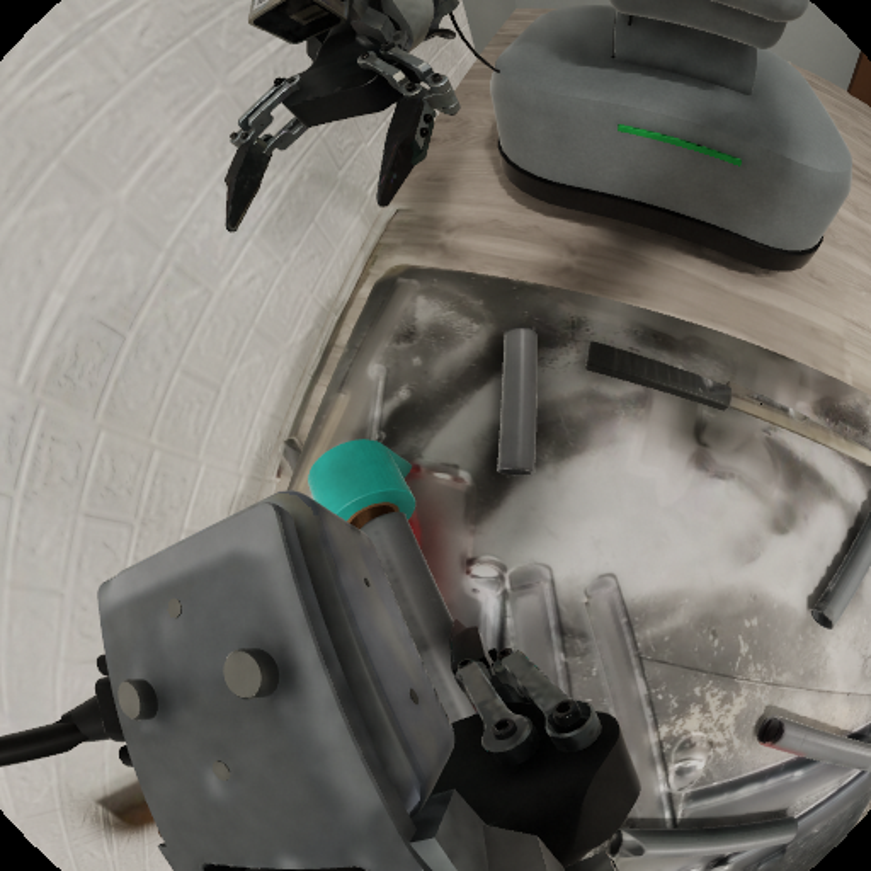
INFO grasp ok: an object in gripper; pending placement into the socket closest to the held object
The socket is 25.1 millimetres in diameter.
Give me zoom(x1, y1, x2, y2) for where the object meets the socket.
zoom(260, 420, 520, 680)
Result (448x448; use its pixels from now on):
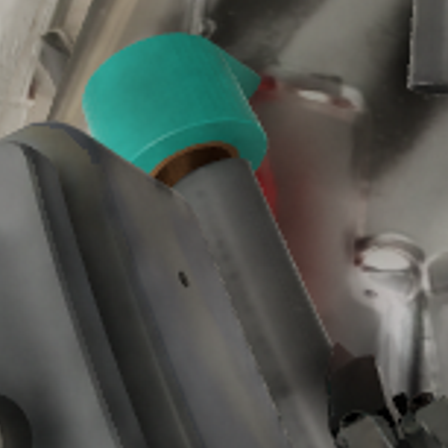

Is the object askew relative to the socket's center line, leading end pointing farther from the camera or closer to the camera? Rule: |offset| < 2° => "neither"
closer

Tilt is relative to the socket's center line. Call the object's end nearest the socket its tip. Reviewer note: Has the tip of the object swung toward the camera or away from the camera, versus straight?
The tip has swung 9° toward the camera.

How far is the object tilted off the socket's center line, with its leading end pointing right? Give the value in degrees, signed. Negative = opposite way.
3

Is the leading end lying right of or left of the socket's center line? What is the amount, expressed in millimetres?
4.3 mm right

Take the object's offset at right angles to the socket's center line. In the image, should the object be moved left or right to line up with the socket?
Left
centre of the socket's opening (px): (192, 173)
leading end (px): (211, 178)
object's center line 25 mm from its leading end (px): (243, 256)
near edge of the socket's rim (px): (183, 153)
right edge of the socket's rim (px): (231, 155)
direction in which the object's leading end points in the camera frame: [-0.40, -0.79, 0.47]
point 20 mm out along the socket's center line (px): (219, 230)
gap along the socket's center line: 4.1 mm
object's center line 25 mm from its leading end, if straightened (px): (246, 250)
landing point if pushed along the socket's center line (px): (205, 167)
